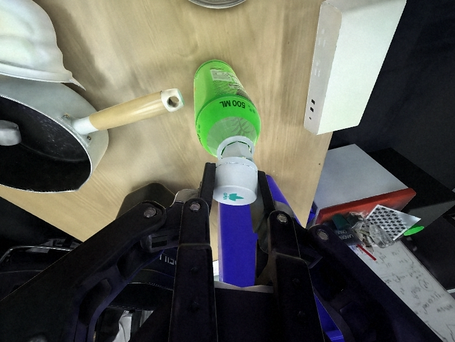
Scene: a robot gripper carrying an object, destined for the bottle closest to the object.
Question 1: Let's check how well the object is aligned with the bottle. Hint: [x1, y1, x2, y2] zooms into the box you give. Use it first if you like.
[180, 110, 280, 210]
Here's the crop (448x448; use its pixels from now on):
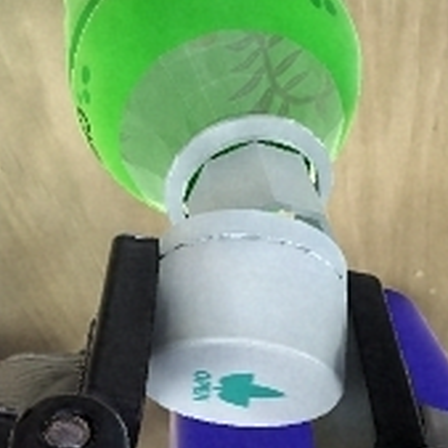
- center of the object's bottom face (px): (249, 265)
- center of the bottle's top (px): (269, 258)
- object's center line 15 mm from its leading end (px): (241, 353)
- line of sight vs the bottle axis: 44°
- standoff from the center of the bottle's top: 0.97 cm
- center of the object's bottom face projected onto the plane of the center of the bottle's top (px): (238, 225)

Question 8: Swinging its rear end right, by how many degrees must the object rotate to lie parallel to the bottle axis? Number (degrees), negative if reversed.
17

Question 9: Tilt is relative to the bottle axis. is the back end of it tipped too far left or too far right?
left

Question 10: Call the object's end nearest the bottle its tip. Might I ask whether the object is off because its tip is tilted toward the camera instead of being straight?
Yes

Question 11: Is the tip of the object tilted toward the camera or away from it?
toward

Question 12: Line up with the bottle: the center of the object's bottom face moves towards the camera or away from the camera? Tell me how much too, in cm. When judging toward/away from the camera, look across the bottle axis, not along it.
0.90 cm away
